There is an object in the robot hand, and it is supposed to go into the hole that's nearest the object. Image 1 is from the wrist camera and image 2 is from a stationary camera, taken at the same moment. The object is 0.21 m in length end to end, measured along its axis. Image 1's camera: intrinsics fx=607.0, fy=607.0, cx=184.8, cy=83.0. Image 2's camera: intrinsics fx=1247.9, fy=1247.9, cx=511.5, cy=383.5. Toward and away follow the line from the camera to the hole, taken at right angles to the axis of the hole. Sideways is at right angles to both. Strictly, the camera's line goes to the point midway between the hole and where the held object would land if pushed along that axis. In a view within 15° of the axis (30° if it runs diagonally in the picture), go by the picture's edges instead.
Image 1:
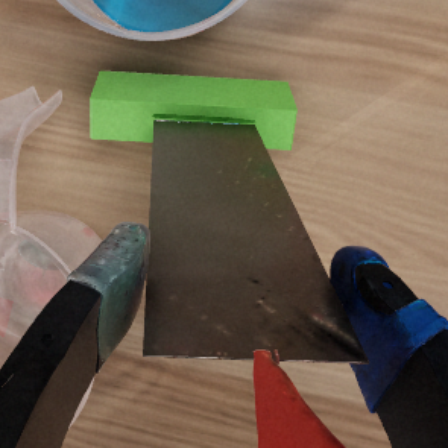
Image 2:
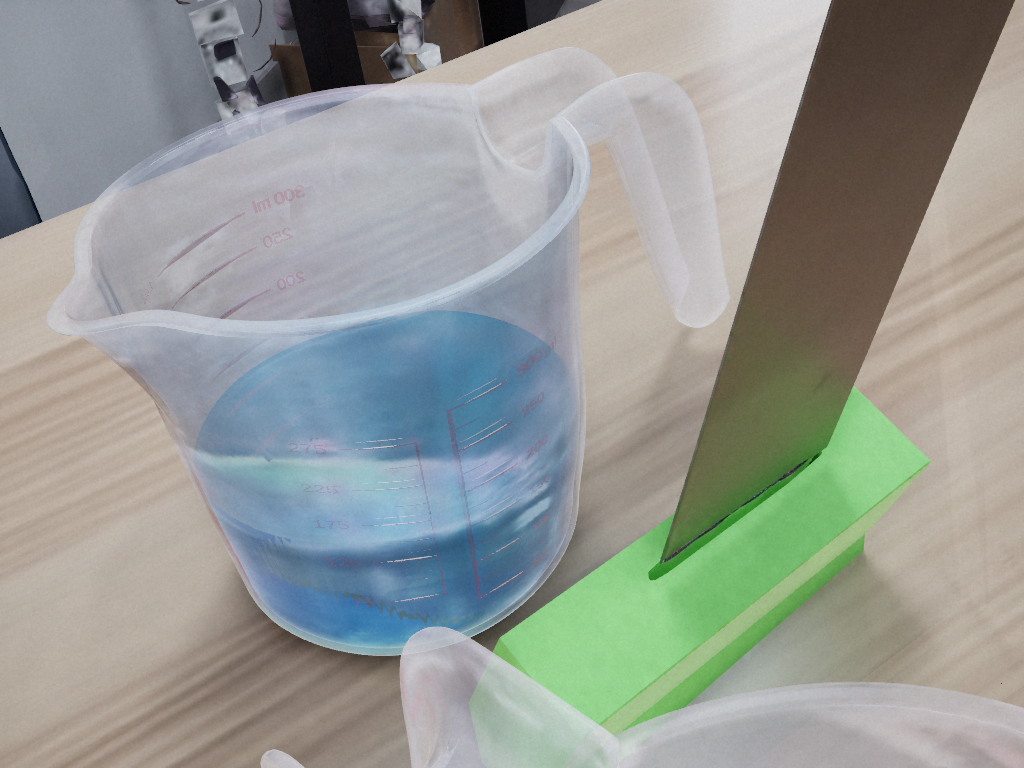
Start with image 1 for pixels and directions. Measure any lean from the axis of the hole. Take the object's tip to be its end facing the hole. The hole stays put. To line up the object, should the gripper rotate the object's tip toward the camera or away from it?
Rotate the tip 11° toward the camera.
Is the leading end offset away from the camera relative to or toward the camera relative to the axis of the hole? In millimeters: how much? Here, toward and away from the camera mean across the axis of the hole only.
away, 0.3 mm
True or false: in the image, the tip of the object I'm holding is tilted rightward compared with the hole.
False
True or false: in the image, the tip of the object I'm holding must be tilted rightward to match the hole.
True
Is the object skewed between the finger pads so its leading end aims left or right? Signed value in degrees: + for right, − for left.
-4
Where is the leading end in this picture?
[204, 122]
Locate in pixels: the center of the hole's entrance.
[203, 118]
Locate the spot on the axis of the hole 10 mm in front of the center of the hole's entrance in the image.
[204, 129]
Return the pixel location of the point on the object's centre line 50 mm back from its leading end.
[217, 164]
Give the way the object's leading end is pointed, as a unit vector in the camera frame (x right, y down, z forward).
[-0.06, -0.24, 0.97]
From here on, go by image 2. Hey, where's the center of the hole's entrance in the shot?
[739, 511]
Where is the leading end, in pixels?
[746, 504]
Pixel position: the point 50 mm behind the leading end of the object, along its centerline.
[831, 283]
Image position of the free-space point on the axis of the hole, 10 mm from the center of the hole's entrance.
[759, 483]
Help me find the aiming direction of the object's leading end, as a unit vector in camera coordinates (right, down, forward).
[-0.12, 0.71, 0.69]
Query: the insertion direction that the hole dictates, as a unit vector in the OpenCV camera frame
[-0.19, 0.56, 0.81]
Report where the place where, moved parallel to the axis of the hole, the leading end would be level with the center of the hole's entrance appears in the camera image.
[740, 512]
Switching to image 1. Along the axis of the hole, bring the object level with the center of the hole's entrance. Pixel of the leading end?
[204, 119]
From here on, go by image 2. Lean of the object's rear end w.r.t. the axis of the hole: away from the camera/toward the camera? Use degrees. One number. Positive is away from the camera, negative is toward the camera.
6
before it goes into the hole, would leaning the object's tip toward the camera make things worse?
yes
